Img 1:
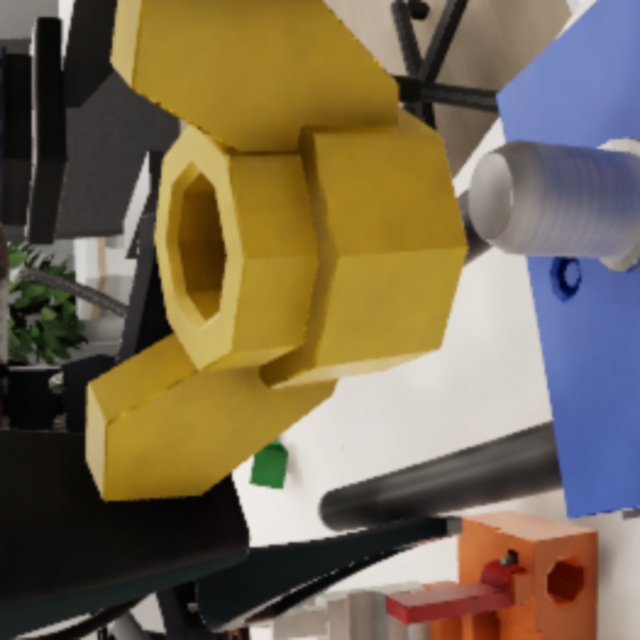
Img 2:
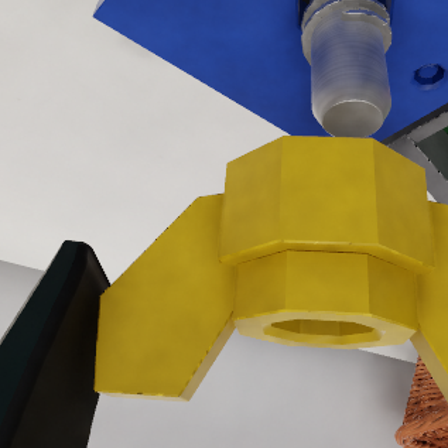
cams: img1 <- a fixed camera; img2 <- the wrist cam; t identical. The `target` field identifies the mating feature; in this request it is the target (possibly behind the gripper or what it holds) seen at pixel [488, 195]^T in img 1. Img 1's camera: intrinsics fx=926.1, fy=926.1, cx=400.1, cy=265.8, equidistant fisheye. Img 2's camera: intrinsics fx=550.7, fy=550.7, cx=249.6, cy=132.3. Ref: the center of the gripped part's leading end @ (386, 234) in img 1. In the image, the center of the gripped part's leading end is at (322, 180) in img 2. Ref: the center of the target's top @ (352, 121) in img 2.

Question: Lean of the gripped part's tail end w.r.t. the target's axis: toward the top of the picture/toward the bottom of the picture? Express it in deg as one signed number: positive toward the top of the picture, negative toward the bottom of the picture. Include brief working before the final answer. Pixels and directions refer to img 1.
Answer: Leading end at (386, 234)
30 mm back along its center line: (169, 249)
If it were straight, that would be at (160, 227)
The difference has a component of 20.5 px toward the bottom of the picture
At about 8.43 px/mm, that's 20.5 / 8.43 = 2.4 mm
Its tail end leans asin(2.4 / 30) = 5° that way, so its leading end points toward the top of the picture
Final answer: -5

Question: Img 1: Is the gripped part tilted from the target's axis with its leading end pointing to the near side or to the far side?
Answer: far side

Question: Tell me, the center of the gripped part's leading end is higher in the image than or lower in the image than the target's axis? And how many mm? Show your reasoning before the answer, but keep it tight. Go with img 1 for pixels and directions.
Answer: Leading end at (386, 234), target at (488, 195)
Gap along the axis ≈ 14.0 mm
Pushed straight on, it lands at (478, 238)
Its miss has a component of 43.2 px toward the bottom of the picture
Scale that way ≈ 7.27 px/mm
Offset = 43.2 / 7.27 = 5.9 mm
Final answer: lower, 5.9 mm

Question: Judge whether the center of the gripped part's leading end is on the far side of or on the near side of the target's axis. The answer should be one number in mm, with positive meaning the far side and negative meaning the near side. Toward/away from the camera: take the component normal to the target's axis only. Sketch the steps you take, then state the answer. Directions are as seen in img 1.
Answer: Img 1: leading end at (386, 234), target at (488, 195)
Img 2: leading end at (322, 180), target at (352, 121)
Let g be the gap along the axis, d the offset away from img 1's camera, and s the offset downward in img 1
s ≈ 5.9 mm
In img 1 it looks 13.1 mm out along the axis: 0.86 g + 0.51 d - 0.01 s = 13.1
In img 2 it looks 10.4 mm out along the axis: 0.76 g - 0.62 d + 0.19 s = 10.4
Solving: g = 14.0 mm, d = 2.2 mm
Final answer: 2.2
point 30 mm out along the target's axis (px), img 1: (278, 183)
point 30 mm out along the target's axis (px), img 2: (363, 259)
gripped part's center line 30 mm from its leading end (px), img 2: (322, 352)
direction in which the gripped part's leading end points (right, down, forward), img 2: [0.07, -0.86, 0.50]
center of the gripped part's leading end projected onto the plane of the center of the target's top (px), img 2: (320, 122)

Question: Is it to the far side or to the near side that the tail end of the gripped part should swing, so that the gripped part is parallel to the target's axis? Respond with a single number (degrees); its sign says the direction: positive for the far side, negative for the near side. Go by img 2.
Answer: -9

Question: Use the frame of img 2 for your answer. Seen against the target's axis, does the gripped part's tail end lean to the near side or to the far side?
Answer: far side
